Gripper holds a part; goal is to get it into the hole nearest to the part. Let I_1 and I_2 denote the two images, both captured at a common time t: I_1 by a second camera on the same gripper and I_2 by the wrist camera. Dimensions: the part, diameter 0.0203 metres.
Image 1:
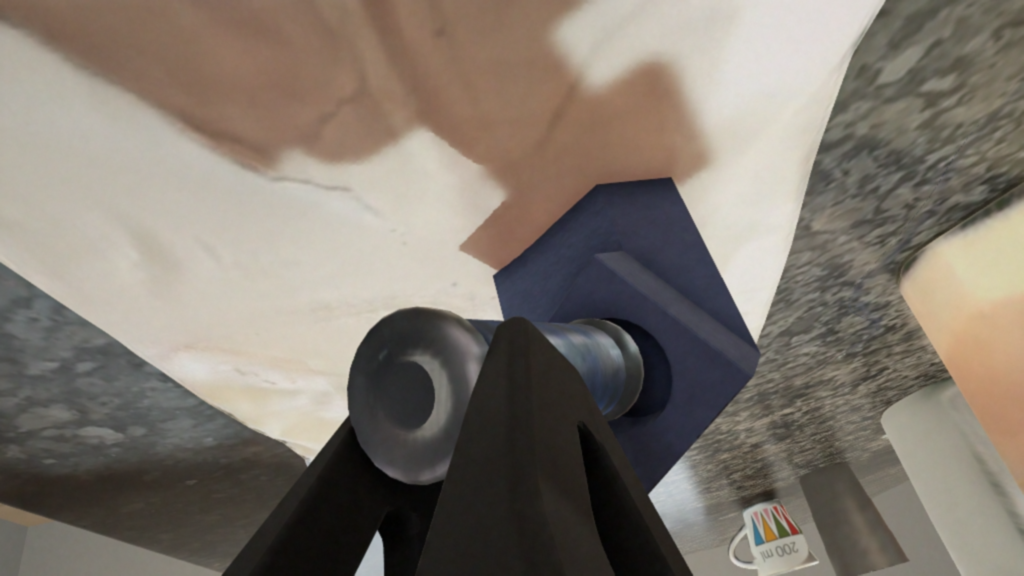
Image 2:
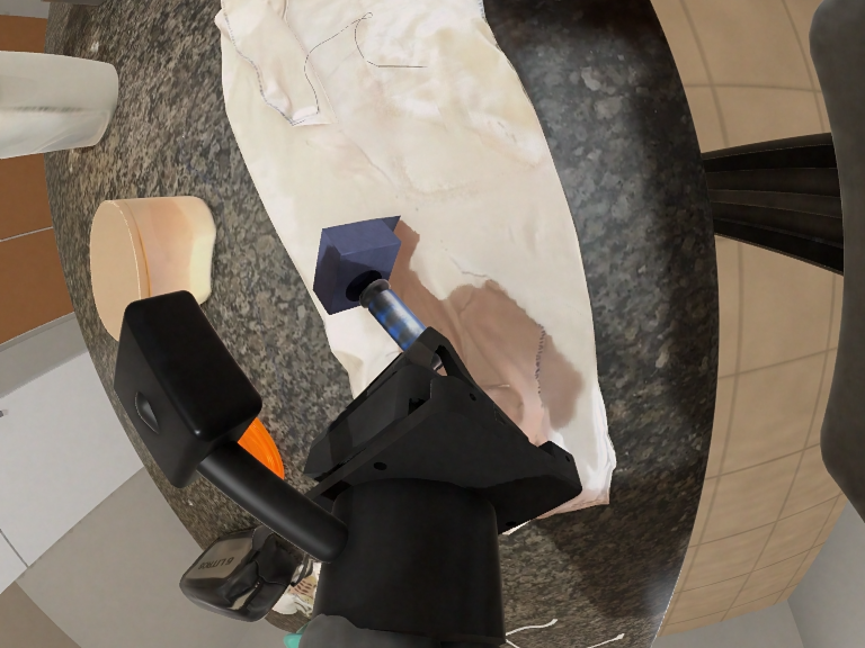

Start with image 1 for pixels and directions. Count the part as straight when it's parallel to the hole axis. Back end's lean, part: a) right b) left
b
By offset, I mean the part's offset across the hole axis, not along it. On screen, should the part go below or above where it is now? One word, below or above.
below
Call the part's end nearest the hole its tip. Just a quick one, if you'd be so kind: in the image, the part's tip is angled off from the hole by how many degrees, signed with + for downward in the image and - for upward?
+9°
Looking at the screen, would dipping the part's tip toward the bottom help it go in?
No
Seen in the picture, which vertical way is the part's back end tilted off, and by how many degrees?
Up, 9°
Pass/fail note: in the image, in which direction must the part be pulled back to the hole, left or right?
Right
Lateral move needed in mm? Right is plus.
2.2 mm
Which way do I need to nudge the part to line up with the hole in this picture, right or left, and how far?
Right, 2.2 mm
